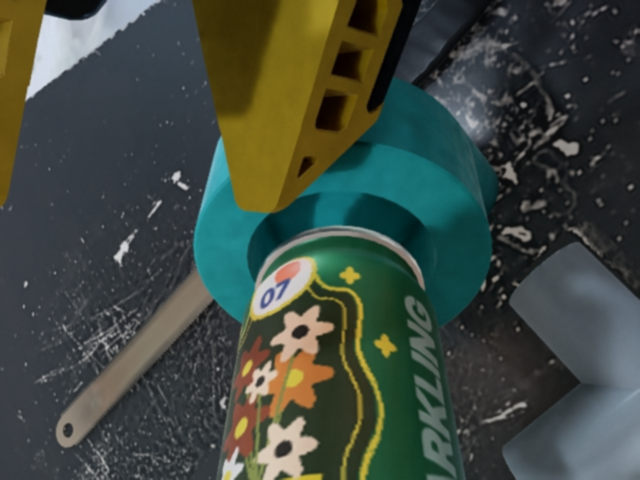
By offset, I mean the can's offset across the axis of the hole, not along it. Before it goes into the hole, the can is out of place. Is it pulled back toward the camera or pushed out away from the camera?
Pushed out
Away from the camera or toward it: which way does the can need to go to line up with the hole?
toward
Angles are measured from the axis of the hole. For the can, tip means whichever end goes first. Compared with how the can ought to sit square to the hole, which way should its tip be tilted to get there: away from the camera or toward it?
Toward it
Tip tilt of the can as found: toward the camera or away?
As found, the tip is tilted 7° away from the camera.
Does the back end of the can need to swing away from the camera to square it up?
Yes
